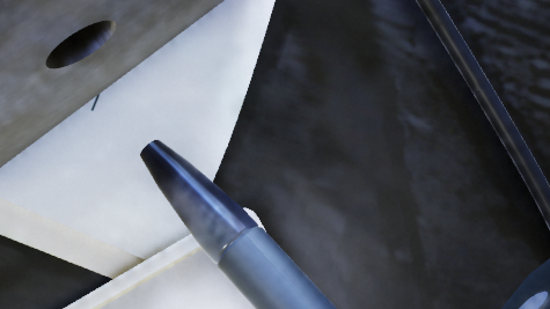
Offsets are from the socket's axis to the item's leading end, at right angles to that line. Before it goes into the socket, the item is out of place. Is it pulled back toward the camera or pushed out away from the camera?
Pushed out
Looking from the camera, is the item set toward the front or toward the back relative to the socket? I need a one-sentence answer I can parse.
It is set toward the back.
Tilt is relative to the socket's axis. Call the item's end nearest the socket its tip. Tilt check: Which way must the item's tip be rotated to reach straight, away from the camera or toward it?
The tip must be rotated 12.5° toward the camera.
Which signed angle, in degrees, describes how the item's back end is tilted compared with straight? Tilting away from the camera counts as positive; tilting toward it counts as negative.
-12.5°
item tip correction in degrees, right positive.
7.6
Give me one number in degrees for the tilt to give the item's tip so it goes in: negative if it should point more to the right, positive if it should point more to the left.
-7.6°
